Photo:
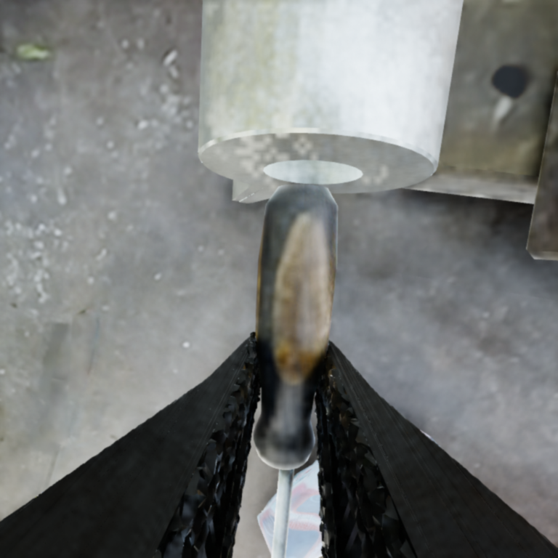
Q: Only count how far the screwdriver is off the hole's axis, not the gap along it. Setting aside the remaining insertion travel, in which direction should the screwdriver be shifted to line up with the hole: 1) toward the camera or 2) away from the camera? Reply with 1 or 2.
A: 1
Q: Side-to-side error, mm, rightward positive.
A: -2.1 mm
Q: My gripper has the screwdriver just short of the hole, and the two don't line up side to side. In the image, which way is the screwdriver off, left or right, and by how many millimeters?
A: Left, 2.1 mm
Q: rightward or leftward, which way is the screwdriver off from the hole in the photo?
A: leftward
